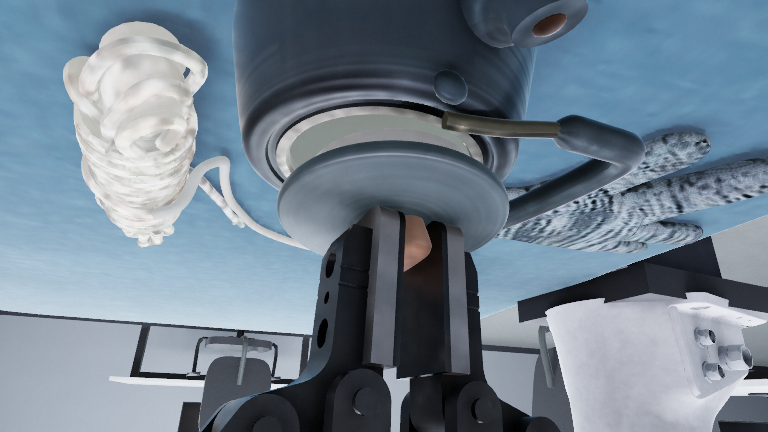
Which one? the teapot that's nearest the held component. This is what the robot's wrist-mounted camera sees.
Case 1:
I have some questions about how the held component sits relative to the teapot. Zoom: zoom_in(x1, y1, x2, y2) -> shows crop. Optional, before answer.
zoom_in(150, 40, 540, 430)
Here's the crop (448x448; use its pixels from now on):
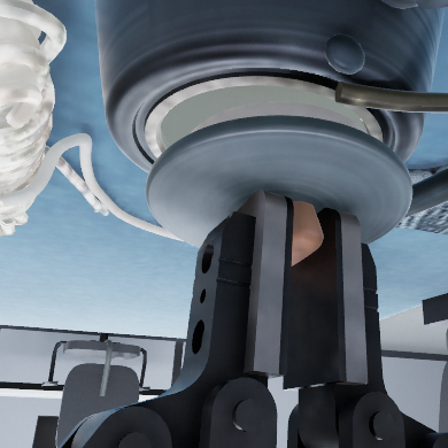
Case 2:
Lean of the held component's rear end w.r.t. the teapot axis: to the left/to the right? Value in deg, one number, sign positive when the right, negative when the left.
1
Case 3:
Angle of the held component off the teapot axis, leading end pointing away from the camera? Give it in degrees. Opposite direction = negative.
7
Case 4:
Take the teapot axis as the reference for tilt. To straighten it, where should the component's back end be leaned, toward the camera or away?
It should be leaned away from the camera.
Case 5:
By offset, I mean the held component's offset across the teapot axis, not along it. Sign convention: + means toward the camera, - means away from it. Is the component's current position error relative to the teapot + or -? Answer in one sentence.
The error is +.
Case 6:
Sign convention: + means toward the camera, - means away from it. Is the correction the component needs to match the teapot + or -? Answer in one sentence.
The correction is -.
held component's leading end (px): (278, 165)
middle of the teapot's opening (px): (263, 148)
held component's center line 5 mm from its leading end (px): (278, 182)
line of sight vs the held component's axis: 56°
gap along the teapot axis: 5.7 mm
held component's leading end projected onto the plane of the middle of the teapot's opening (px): (279, 145)
